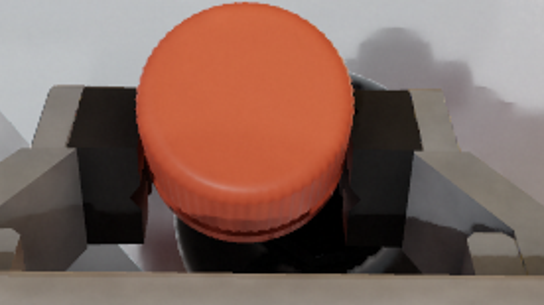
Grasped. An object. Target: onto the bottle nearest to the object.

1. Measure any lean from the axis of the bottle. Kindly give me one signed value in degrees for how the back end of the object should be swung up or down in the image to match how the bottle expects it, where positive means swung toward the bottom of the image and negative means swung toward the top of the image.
+11°

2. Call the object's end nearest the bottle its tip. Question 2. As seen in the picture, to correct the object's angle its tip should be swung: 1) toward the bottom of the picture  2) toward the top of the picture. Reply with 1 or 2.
2

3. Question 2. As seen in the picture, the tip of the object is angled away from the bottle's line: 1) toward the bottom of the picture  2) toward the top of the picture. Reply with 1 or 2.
1

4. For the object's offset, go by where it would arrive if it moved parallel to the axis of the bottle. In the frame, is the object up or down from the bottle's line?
It's up from the line in the frame.

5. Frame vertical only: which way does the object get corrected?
Toward the bottom

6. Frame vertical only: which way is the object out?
Toward the top

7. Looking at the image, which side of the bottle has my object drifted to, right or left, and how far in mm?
Left, 13.1 mm

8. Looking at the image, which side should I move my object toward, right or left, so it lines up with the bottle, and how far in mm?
Right, 13.1 mm
